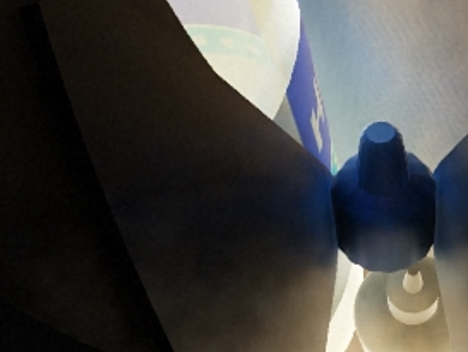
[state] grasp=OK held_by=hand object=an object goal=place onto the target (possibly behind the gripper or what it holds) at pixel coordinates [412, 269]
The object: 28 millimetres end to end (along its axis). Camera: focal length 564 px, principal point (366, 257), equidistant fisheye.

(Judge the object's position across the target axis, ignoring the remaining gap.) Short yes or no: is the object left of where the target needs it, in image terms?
Yes
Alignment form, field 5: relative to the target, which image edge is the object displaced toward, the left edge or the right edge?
Left edge
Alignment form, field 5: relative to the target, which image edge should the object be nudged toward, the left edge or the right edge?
Right edge
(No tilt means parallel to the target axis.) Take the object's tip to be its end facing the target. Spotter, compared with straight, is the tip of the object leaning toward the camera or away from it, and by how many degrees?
Toward the camera, 8°
